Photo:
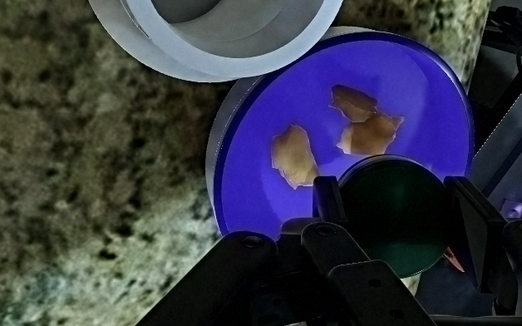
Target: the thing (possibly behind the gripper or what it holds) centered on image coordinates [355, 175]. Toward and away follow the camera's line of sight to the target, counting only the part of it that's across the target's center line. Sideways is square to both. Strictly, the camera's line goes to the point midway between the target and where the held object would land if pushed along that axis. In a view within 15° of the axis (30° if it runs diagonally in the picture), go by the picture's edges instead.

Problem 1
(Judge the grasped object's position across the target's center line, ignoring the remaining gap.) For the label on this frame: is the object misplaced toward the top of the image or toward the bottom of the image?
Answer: Bottom
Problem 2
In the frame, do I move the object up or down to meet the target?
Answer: up
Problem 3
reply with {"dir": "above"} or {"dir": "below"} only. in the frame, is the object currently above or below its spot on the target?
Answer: {"dir": "below"}
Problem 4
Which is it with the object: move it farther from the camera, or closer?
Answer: Move it farther from the camera, 1.0 mm.
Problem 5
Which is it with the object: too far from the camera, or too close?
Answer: Too close to the camera, 1.0 mm.
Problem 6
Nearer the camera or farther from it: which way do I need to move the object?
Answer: Farther from it.
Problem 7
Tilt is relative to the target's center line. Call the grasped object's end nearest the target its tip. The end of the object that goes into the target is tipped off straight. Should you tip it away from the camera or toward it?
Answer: toward
